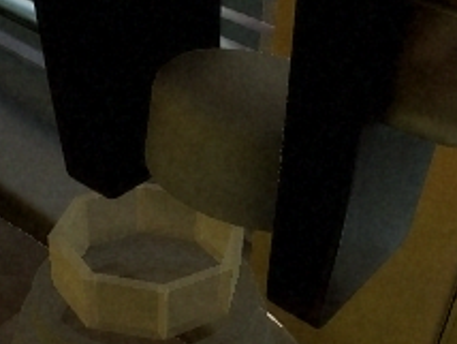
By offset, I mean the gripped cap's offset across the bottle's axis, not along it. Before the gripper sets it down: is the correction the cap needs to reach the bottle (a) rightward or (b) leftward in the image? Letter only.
b

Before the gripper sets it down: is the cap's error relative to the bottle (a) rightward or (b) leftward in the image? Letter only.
a

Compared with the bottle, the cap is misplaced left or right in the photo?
Right

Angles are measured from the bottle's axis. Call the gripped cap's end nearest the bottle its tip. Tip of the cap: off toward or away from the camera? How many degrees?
Toward, 2°

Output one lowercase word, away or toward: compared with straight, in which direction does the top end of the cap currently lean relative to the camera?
away

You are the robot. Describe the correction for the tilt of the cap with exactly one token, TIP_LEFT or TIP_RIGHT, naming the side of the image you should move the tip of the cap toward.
TIP_RIGHT

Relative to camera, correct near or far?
Near

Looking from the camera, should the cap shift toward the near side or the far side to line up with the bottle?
Near side

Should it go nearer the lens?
Yes
